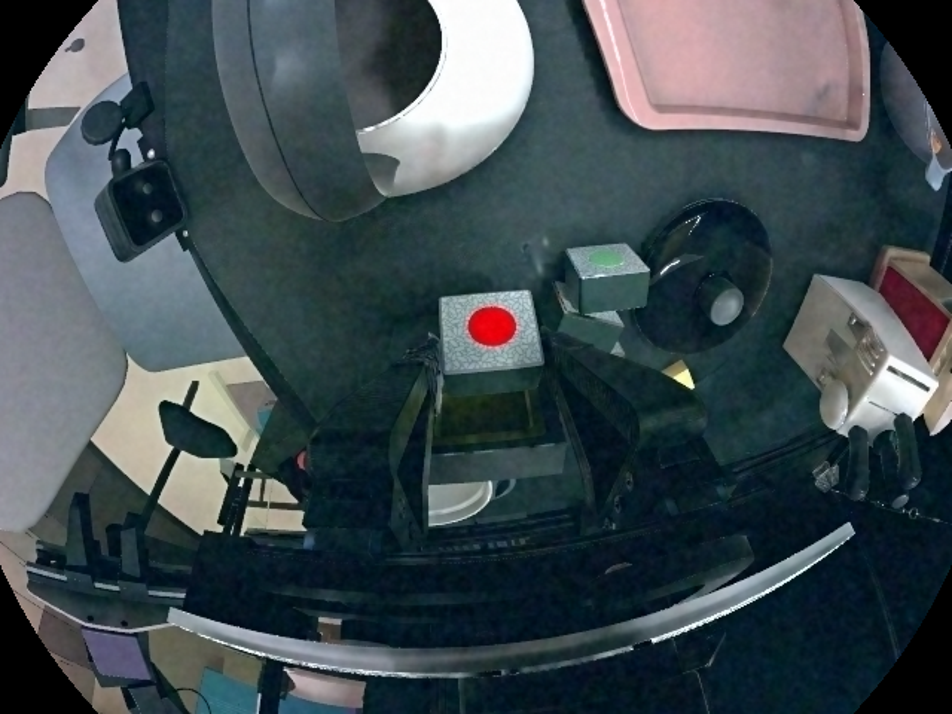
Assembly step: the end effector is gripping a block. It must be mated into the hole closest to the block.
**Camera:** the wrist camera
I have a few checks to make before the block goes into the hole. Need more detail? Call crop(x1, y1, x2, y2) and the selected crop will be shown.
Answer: crop(330, 260, 550, 480)
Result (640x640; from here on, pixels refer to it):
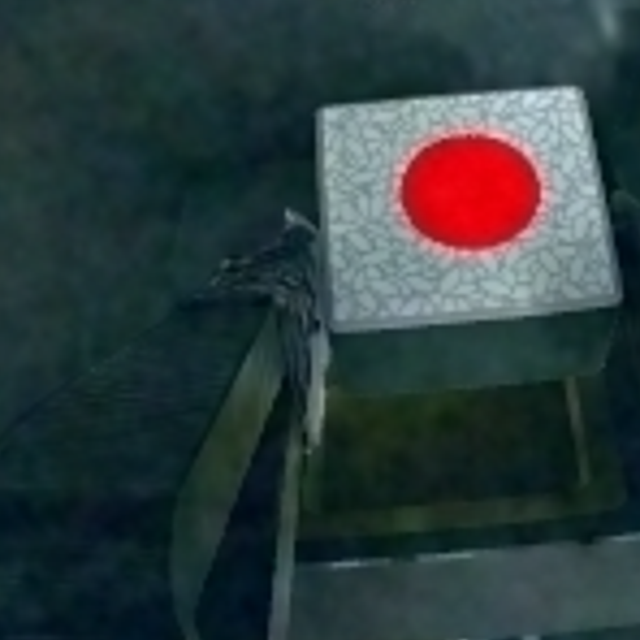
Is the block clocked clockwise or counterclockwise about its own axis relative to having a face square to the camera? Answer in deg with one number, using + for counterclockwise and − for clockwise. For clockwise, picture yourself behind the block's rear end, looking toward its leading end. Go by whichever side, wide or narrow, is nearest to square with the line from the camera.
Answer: +8
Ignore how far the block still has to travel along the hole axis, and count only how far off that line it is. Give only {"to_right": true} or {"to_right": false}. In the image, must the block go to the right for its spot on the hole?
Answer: {"to_right": false}
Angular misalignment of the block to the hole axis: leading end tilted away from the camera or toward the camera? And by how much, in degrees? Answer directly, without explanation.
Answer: away, 19°
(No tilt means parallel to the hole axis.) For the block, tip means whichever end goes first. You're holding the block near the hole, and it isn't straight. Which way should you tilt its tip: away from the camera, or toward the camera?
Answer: toward
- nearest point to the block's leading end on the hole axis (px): (435, 334)
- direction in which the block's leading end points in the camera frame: [0.01, 0.53, 0.85]
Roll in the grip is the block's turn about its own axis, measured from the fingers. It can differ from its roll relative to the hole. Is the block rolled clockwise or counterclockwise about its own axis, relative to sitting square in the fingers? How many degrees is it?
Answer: counterclockwise, 1°
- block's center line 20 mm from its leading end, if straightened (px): (450, 168)
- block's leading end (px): (461, 281)
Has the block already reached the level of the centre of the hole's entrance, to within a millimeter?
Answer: no
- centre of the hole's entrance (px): (442, 401)
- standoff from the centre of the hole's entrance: 13.5 mm
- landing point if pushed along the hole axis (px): (467, 347)
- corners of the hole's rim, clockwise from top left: (313, 327), (560, 303), (597, 488), (302, 515)
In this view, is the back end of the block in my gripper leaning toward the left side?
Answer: No
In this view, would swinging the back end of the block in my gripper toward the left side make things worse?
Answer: No
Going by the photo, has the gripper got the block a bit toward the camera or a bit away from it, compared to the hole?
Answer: A bit away from the camera, 11.1 mm.
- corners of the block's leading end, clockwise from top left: (327, 193), (567, 175), (609, 378), (338, 402)
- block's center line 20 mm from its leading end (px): (464, 200)
